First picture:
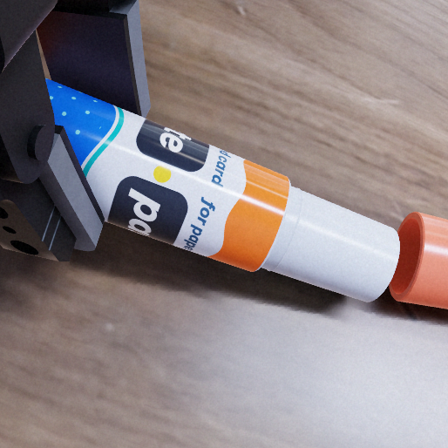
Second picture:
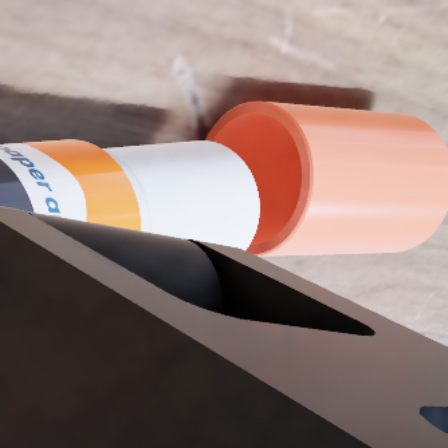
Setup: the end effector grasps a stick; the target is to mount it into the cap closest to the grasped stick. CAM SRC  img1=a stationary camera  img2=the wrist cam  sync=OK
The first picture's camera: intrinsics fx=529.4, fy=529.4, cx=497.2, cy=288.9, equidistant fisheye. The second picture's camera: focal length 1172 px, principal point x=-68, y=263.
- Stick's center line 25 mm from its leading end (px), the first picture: x=292, y=233
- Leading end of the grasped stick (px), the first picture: x=378, y=264
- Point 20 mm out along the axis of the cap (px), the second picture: x=156, y=176
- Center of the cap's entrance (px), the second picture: x=249, y=179
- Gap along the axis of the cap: 7.9 mm
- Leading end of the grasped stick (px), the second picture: x=203, y=205

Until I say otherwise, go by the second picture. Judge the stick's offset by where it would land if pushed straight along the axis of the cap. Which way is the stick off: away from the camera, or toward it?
away

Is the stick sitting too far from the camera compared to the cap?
Yes
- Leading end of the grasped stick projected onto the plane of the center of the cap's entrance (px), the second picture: x=239, y=205

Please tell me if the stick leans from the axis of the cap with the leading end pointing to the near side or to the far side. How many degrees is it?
11 degrees to the far side

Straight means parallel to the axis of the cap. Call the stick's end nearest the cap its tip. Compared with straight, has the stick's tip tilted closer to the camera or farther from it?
Farther from the camera.
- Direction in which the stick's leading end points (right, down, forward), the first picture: [0.72, 0.28, 0.64]
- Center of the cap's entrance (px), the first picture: x=404, y=255
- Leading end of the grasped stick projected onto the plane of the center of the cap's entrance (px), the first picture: x=405, y=269

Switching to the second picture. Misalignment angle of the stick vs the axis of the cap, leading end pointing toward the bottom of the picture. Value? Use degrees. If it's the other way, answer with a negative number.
-5

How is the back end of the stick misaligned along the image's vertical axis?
Tilted down

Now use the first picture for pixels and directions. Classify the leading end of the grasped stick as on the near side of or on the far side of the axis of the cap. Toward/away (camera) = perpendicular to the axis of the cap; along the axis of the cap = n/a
Near side

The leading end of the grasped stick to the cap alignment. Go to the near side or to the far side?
Far side
